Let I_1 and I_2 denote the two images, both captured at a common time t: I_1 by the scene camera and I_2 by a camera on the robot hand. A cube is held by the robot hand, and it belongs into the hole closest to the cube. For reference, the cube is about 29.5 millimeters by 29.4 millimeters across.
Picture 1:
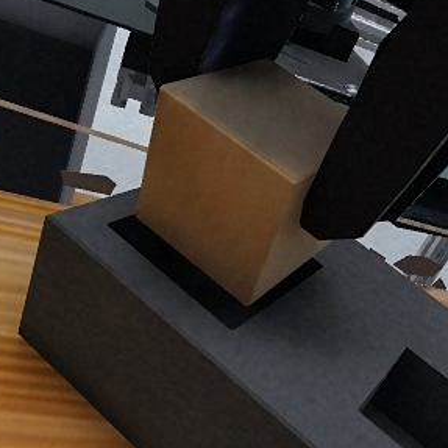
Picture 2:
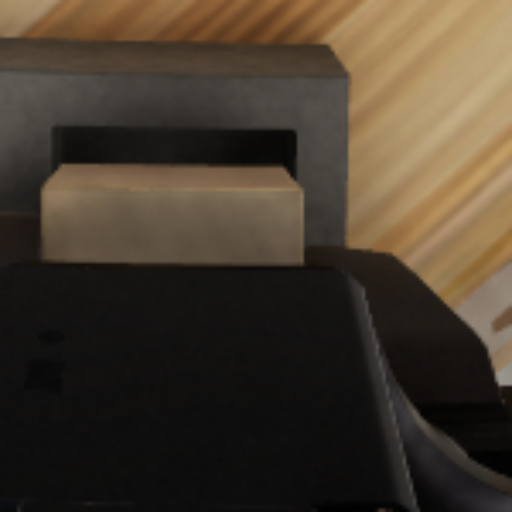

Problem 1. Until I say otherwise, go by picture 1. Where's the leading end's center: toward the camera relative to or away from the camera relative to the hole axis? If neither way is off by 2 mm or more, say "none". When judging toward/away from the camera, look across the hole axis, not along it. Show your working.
Picture 1: leading end at [239, 230], hole at [224, 247]
Picture 2: leading end at [171, 274], hole at [173, 245]
Let g be the gap along the axis, d the offset away from picture 1's camera, and s the offset to the right in picture 1
s ≈ 1.5 mm
In picture 1 it looks 4.3 mm out along the axis: 0.81 g + 0.59 d = 4.3
In picture 2 it looks 3.9 mm out along the axis: 0.27 g + 0.85 d + 0.45 s = 3.9
Solving: g = 3.3 mm, d = 2.7 mm
=> away
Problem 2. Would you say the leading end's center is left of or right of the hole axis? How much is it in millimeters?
right, 1.5 mm
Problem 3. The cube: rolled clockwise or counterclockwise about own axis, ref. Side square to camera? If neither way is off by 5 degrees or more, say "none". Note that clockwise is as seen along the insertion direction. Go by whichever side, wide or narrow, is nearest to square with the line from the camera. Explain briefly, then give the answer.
Across its leading end, its midline runs from [188, 191] to [293, 272]
Square to the camera, that would run from [169, 208] to [306, 251]
So it's rolled about 29° clockwise
=> clockwise
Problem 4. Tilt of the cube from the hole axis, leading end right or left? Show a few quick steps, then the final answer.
Leading end at [239, 230]
20 mm back along its center line: [265, 153]
If it were straight, that would be at [274, 150]
The difference has a component of 7.1 px left
At about 5.35 px/mm, that's 7.1 / 5.35 = 1.3 mm
Its tail end leans asin(1.3 / 20) = 4° that way, so its leading end points right
=> right
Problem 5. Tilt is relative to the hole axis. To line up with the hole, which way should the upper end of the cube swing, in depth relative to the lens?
Away from the lens
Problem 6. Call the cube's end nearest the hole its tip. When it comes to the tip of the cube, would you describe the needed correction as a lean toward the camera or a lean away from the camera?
Toward
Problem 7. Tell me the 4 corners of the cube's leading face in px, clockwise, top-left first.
[133, 216], [234, 169], [332, 242], [246, 309]
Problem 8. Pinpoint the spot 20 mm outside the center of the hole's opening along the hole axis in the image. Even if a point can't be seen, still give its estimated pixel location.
[258, 167]
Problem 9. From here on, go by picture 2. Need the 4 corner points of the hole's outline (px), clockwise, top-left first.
[51, 124], [297, 128], [292, 358], [52, 354]
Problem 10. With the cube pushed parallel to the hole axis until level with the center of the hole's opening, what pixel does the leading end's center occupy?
[172, 267]
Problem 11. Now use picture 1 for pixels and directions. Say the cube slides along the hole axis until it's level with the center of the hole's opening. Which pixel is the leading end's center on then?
[234, 242]
